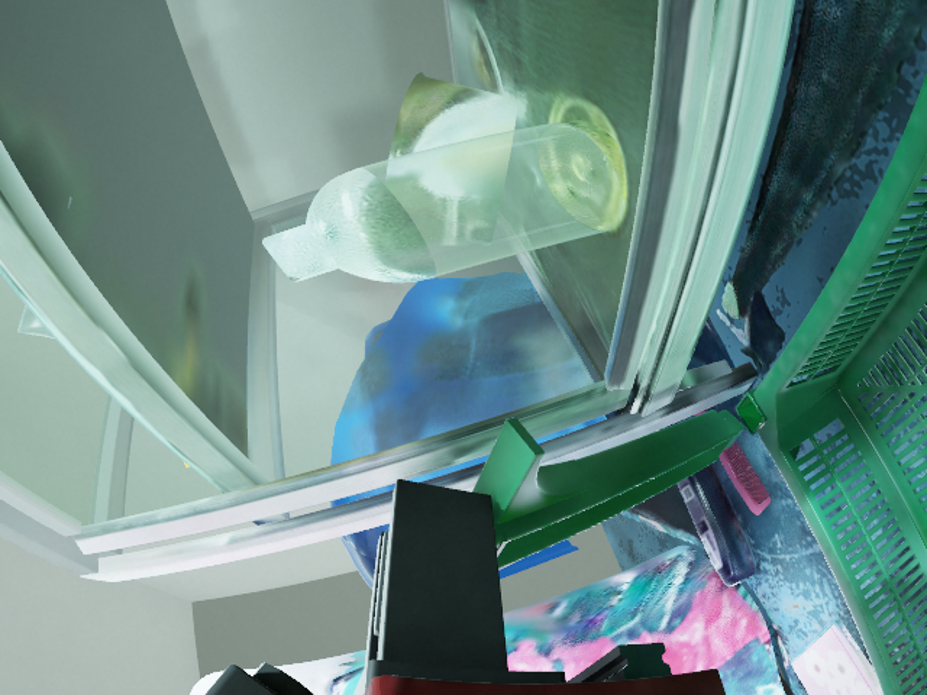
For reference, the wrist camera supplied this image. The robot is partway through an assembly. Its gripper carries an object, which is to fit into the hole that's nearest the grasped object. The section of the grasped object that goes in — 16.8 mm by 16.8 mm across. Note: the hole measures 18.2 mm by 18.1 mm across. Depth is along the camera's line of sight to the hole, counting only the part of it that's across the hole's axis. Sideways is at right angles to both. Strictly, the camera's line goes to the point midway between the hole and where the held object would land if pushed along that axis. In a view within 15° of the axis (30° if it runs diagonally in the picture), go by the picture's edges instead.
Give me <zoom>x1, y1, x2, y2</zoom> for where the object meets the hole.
<zoom>570, 320, 770, 520</zoom>
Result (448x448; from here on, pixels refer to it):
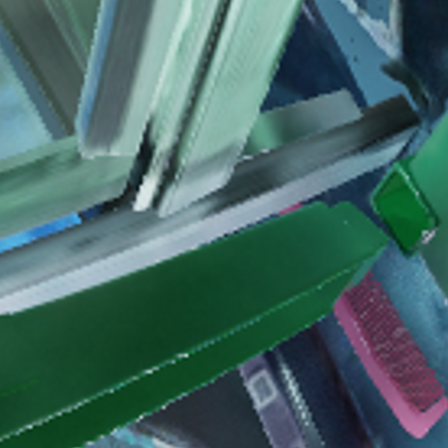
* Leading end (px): [353, 241]
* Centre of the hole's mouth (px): [400, 212]
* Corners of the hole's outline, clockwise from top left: [396, 168], [431, 223], [404, 255], [372, 201]
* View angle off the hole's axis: 55 degrees

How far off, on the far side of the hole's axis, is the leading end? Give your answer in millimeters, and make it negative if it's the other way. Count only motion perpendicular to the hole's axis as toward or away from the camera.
-0.3

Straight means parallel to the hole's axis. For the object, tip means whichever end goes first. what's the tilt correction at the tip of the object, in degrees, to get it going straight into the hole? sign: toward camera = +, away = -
+31°

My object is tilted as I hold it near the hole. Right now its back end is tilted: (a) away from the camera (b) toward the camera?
b

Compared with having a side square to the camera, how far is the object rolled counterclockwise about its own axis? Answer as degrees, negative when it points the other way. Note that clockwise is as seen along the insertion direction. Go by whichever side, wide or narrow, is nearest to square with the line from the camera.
25

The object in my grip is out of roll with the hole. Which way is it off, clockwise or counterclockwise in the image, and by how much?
Counterclockwise, by 11°.

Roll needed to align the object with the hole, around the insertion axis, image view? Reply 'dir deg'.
cw 11
